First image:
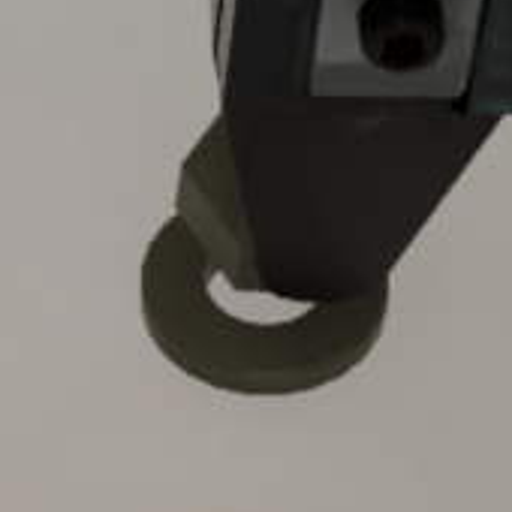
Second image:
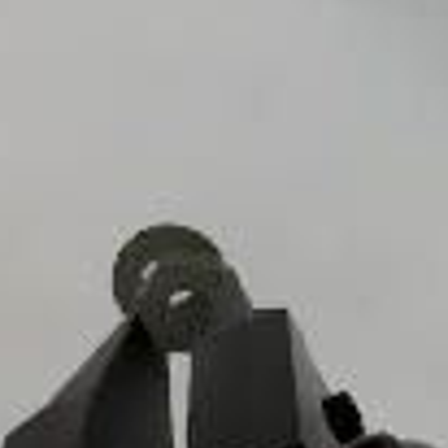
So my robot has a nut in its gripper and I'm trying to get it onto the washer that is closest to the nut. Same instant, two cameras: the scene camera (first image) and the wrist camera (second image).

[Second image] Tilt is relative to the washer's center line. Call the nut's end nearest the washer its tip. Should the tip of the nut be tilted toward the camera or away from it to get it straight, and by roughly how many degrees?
Away from the camera, 6°
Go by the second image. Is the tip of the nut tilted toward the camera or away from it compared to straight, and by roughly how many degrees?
Toward the camera, 6°
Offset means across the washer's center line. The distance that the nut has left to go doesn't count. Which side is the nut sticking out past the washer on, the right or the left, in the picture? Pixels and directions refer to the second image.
right
